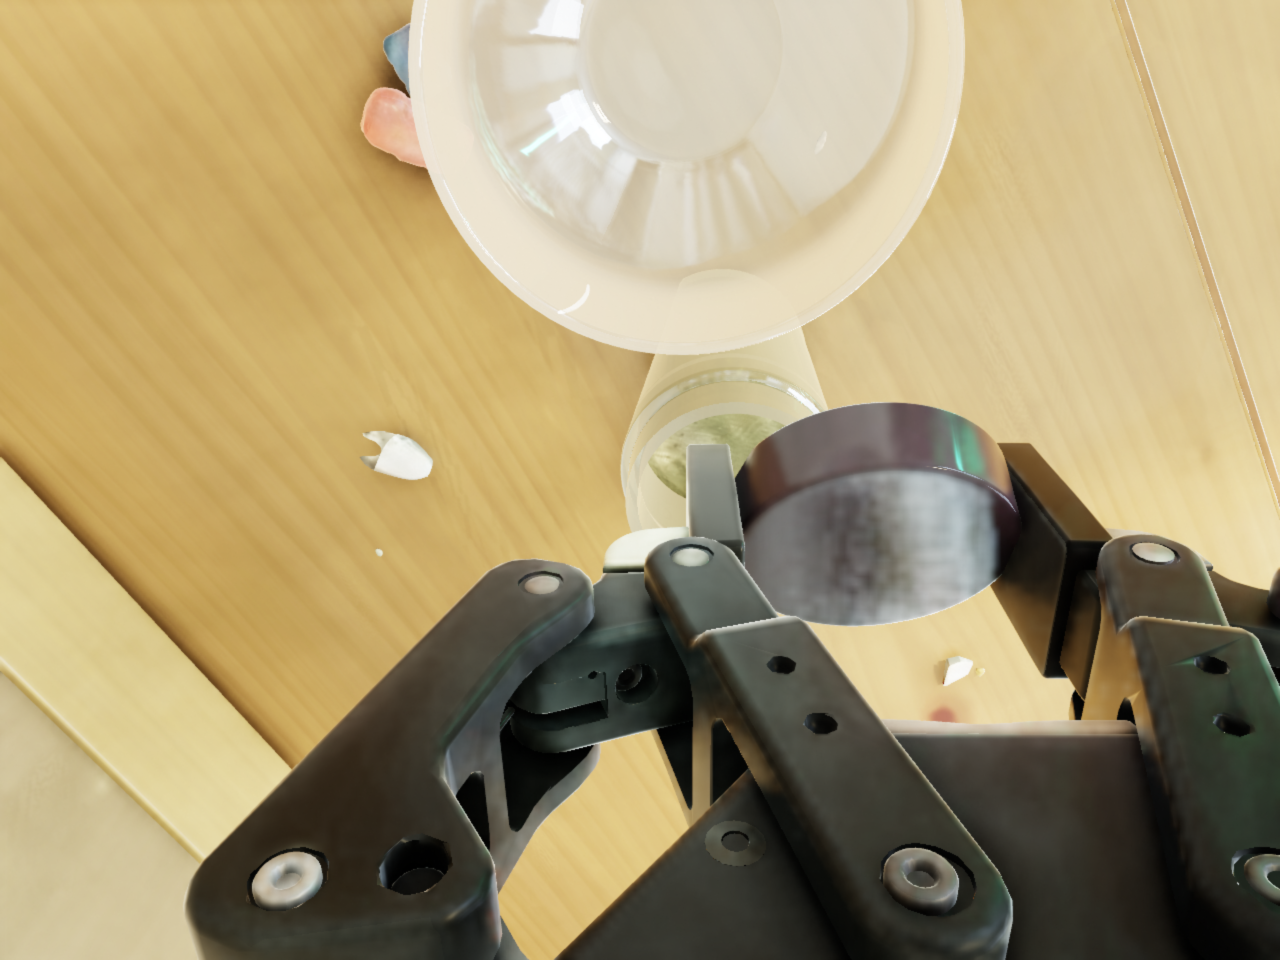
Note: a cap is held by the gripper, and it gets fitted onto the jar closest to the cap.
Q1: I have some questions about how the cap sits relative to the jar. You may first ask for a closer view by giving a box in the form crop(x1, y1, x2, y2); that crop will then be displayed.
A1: crop(540, 0, 1270, 730)
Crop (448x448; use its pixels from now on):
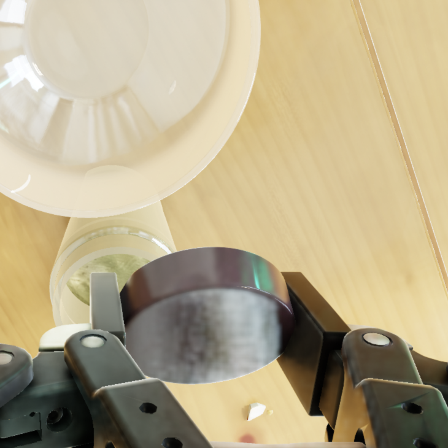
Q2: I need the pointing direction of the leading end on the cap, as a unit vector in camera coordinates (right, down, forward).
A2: [0.02, -0.79, 0.62]
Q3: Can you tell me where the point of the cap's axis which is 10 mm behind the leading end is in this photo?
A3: (203, 334)
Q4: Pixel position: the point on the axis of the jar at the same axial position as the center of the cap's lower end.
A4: (120, 329)
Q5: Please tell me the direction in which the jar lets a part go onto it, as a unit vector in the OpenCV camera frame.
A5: [0.05, -0.44, 0.90]
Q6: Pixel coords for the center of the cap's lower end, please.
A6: (198, 303)
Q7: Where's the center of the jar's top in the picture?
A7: (119, 308)
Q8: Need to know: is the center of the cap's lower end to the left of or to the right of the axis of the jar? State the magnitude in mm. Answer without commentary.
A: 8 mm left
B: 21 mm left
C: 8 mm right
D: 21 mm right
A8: D
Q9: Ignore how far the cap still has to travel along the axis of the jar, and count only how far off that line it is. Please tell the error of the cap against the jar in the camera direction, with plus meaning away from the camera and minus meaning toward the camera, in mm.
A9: -3 mm
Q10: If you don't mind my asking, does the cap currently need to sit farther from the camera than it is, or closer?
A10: farther
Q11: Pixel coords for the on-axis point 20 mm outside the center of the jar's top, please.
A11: (122, 344)
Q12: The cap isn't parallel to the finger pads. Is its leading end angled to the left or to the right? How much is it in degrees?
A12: left, 1°
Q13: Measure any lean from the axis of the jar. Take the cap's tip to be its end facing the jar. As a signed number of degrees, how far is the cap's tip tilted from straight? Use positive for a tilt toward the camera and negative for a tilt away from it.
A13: +25°
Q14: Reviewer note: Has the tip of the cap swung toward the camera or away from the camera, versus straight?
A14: The tip has swung 25° toward the camera.
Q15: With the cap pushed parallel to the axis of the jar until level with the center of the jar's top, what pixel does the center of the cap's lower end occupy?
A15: (191, 283)
